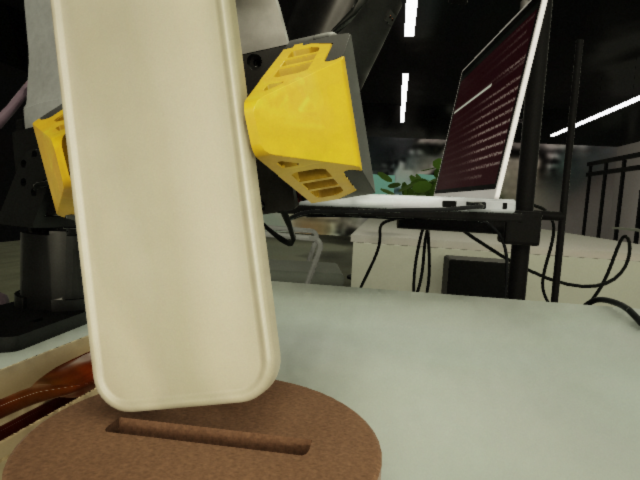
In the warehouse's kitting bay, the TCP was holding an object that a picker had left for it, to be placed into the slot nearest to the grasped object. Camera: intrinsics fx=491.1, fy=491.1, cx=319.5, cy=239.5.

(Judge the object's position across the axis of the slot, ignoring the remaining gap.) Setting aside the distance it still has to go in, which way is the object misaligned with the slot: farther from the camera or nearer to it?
Farther
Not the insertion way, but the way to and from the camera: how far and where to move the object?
8 mm closer to the camera
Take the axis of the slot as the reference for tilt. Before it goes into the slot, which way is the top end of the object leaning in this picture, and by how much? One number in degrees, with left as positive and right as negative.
9°
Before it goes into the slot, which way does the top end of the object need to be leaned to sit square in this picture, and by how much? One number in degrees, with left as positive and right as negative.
-9°
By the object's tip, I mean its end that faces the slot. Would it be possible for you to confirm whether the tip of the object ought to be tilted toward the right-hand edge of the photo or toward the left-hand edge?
It ought to be tilted toward the left-hand edge.
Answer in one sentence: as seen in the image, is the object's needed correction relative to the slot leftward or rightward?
Its needed correction is rightward.
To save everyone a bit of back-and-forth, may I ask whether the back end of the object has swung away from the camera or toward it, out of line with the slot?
Away
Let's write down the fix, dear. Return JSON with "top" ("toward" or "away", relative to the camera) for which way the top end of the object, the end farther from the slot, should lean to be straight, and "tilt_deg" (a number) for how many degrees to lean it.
{"top": "toward", "tilt_deg": 9}
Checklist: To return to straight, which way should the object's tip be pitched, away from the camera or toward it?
The tip should be pitched 9° away from the camera.
